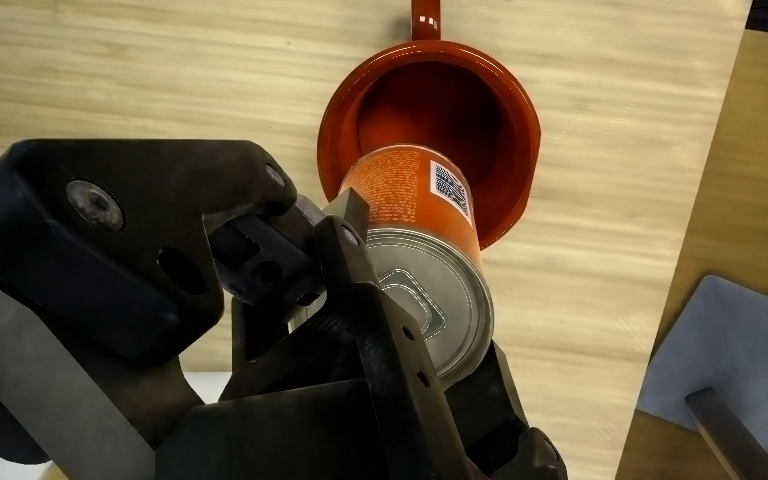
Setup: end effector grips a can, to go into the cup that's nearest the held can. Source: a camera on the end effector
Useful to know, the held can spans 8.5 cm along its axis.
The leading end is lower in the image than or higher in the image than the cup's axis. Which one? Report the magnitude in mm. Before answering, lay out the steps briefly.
Leading end at (404, 209), cup at (428, 159)
Gap along the axis ≈ 14.4 mm
Pushed straight in, it lands at (406, 199)
Its miss has a component of 40.2 px down in the image
Scale that way ≈ 2.37 px/mm
Offset = 40.2 / 2.37 = 17.0 mm
So: Lower, 17.0 mm
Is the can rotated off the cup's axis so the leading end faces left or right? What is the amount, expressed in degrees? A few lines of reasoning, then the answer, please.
Leading end at (404, 209)
50 mm back along its center line: (398, 264)
If it were straight, that would be at (398, 254)
The difference has a component of 0.2 px left
At about 3.17 px/mm, that's 0.2 / 3.17 = 0.1 mm
Its rear end leans asin(0.1 / 50) = 0° that way
So: 0 degrees
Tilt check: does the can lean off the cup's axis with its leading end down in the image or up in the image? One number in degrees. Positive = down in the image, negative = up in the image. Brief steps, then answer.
Leading end at (404, 209)
50 mm back along its center line: (398, 264)
If it were straight, that would be at (398, 254)
The difference has a component of 10.2 px down in the image
At about 2.96 px/mm, that's 10.2 / 2.96 = 3.4 mm
Its rear end leans asin(3.4 / 50) = 4° that way, so its leading end points up in the image
So: -4
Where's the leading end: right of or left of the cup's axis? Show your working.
Leading end at (404, 209), cup at (428, 159)
Gap along the axis ≈ 14.4 mm
Pushed straight in, it lands at (406, 199)
Its miss has a component of 21.2 px left
Scale that way ≈ 2.43 px/mm
Offset = 21.2 / 2.43 = 8.7 mm
So: Left
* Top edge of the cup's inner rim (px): (430, 52)
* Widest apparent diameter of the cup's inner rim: 206 px
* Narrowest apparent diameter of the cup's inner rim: 201 px
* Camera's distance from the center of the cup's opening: 24.1 cm
